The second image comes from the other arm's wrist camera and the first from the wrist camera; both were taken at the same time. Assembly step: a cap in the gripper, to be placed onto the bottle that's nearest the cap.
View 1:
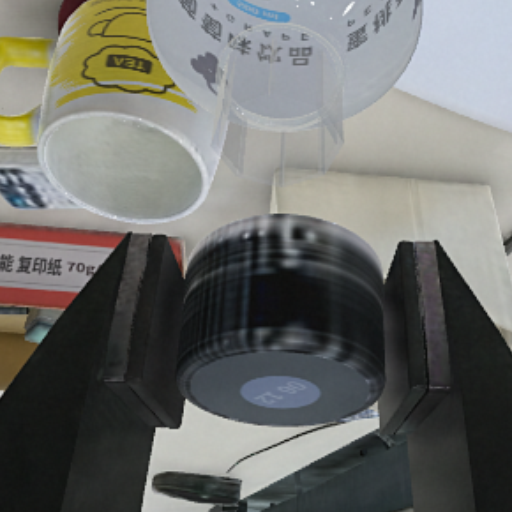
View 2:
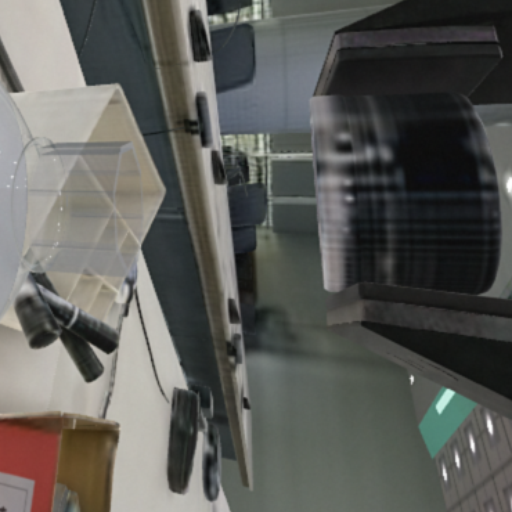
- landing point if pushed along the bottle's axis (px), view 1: [290, 134]
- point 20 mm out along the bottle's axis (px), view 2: [240, 209]
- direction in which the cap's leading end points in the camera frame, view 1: [0.02, -0.81, 0.59]

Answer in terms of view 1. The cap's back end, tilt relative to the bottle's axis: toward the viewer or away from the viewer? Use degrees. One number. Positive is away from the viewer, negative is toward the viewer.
-5

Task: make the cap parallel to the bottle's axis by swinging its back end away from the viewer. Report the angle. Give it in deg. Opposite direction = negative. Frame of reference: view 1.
+5
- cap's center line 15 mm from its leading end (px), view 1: [281, 359]

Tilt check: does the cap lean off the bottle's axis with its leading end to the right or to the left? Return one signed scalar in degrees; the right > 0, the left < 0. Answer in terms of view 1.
0

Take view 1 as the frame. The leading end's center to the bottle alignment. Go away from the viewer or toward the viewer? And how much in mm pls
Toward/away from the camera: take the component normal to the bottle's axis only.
3 mm away

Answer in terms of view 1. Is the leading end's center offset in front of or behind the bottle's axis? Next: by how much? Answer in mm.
3 mm in front
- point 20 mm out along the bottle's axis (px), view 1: [272, 227]
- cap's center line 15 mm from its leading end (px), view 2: [427, 191]
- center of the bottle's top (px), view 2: [130, 206]

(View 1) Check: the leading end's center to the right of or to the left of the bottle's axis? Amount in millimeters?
3 mm right
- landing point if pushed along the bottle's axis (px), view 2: [127, 189]
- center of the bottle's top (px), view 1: [276, 145]
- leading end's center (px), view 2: [316, 191]
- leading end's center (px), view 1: [284, 276]

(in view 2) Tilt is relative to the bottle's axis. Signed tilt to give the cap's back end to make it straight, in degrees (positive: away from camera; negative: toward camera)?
+5°

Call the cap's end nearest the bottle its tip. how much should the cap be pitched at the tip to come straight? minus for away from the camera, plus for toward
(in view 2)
+5°
